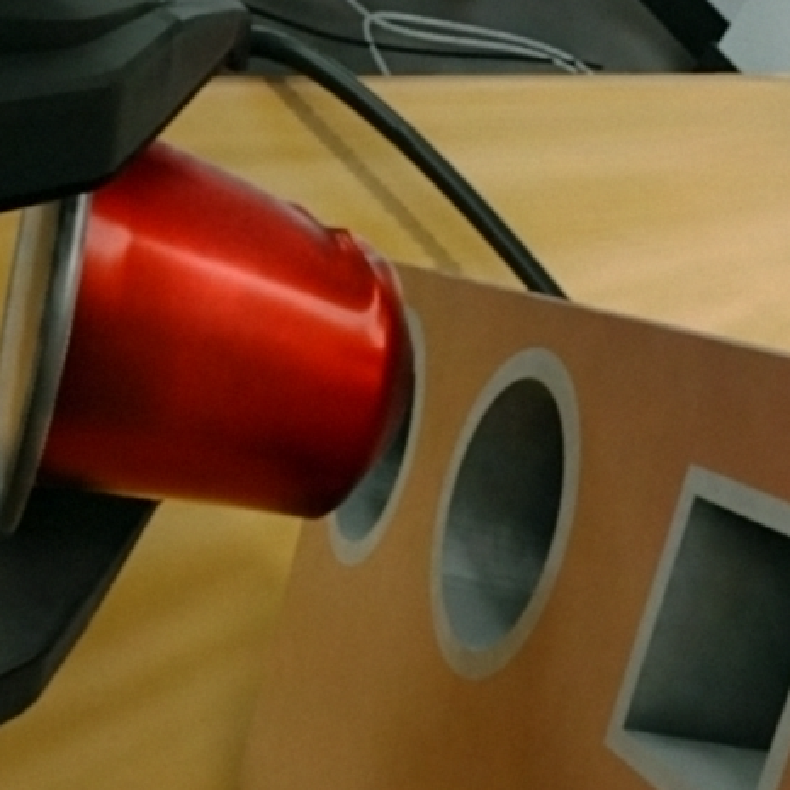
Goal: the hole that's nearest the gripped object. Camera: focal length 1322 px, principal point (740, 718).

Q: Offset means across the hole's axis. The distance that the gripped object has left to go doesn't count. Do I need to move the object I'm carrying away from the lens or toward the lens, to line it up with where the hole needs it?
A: I need to move it away from the lens.

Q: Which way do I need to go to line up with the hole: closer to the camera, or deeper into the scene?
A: Deeper into the scene.

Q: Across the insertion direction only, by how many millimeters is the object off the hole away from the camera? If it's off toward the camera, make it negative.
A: -12.2 mm

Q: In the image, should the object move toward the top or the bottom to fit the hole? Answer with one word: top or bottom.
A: bottom

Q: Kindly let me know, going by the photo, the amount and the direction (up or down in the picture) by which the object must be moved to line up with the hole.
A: Down, 8.2 mm

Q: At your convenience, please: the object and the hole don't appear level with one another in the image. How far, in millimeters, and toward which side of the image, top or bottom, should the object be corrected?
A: Toward the bottom, 8.2 mm
